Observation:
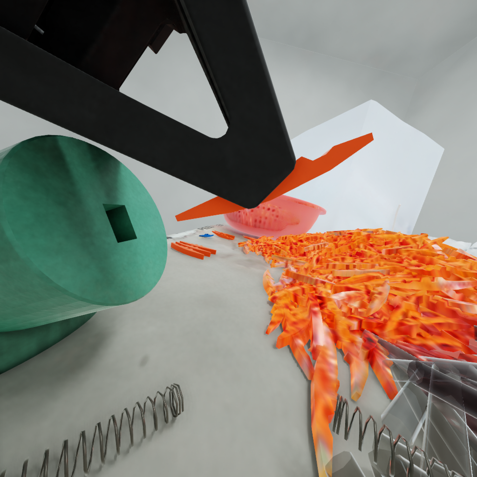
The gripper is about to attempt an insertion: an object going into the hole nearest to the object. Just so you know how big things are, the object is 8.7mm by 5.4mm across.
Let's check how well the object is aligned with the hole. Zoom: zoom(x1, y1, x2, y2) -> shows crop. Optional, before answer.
zoom(0, 60, 270, 330)
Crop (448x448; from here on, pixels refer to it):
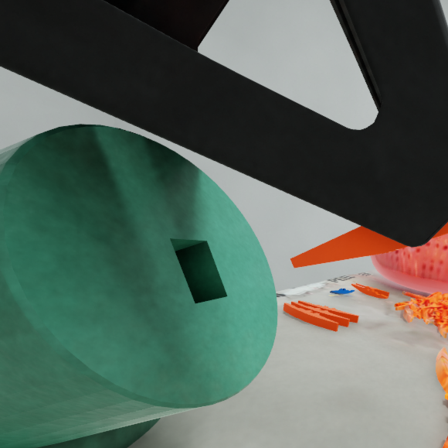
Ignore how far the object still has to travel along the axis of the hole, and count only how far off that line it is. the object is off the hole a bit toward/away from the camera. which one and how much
toward, 5.8 mm
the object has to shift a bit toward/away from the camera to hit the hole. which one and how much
away, 5.8 mm
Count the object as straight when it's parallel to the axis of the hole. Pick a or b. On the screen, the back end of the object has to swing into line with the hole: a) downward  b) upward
a
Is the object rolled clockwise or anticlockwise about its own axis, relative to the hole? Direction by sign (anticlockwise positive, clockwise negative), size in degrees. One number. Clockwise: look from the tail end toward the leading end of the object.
0.9
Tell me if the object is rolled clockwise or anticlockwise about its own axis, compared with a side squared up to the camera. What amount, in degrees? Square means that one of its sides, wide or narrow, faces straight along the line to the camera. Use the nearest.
clockwise, 6.8°
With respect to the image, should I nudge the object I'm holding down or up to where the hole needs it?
up
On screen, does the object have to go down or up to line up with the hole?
Up
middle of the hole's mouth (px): [201, 270]
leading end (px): [299, 263]
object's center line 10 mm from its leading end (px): [355, 239]
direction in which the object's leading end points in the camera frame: [-0.92, 0.37, 0.13]
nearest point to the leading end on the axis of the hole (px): [304, 237]
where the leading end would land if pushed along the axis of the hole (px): [187, 297]
